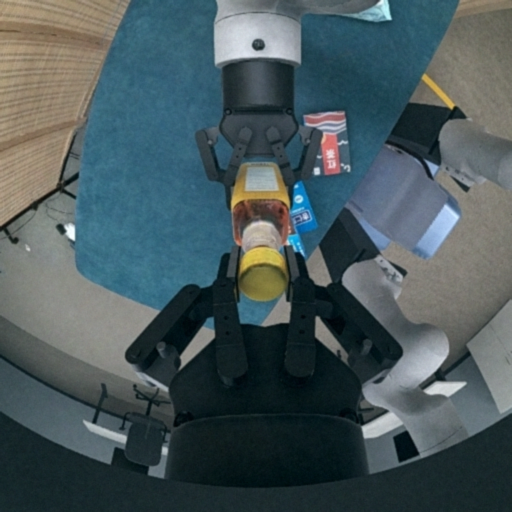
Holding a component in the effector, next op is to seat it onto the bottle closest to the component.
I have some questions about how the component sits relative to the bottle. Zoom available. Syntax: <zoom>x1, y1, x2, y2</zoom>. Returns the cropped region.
<zoom>210, 200, 310, 300</zoom>
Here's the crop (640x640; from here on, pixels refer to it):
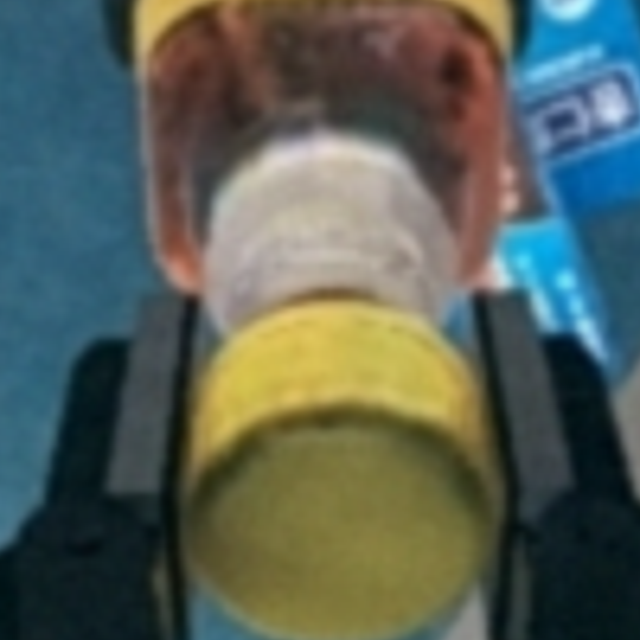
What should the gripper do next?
Move the component 0.007 m to the far side. Then guide it straight on.
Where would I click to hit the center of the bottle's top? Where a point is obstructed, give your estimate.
(334, 364)
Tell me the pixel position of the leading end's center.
(336, 416)
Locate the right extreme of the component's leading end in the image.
(478, 411)
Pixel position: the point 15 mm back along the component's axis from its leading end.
(339, 506)
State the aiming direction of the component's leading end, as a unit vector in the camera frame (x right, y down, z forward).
[0.00, -0.57, 0.82]
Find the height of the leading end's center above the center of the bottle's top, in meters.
0.020
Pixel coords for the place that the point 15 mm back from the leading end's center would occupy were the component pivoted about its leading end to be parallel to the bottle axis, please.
(339, 504)
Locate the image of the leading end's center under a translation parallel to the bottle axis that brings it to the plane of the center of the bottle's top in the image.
(333, 317)
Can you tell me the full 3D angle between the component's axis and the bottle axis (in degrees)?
1
